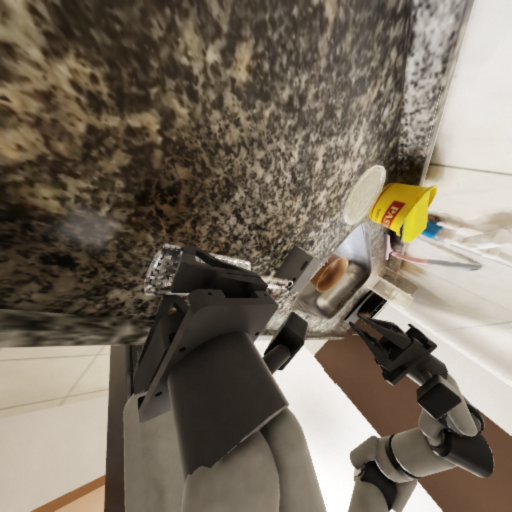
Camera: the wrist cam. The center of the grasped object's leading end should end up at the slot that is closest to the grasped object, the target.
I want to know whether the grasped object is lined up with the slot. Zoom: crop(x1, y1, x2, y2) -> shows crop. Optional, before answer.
crop(240, 240, 340, 340)
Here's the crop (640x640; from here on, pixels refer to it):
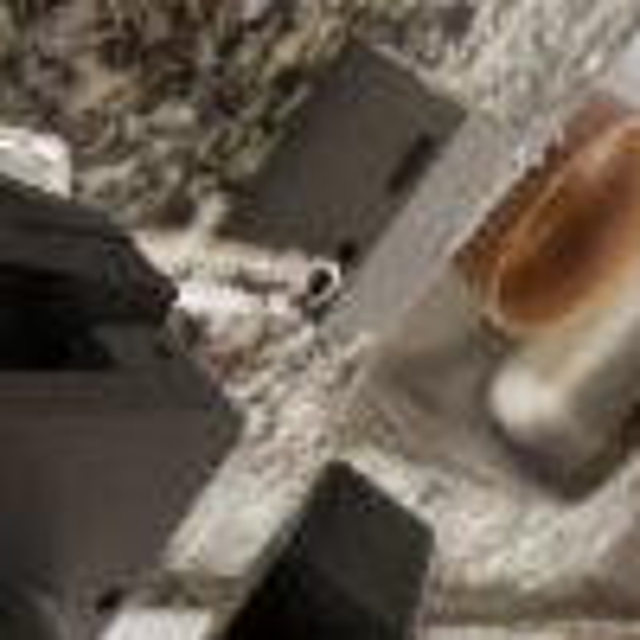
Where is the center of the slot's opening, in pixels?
(334, 270)
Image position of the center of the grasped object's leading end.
(335, 286)
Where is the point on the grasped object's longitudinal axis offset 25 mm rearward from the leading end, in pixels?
(286, 280)
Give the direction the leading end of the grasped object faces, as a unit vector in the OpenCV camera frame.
[0.71, 0.18, 0.68]
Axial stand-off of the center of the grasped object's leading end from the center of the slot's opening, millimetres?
Hard to tell at this size: about 0 to 19 mm. A closer look would settle it.
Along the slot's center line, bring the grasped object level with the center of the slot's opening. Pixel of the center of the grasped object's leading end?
(338, 286)
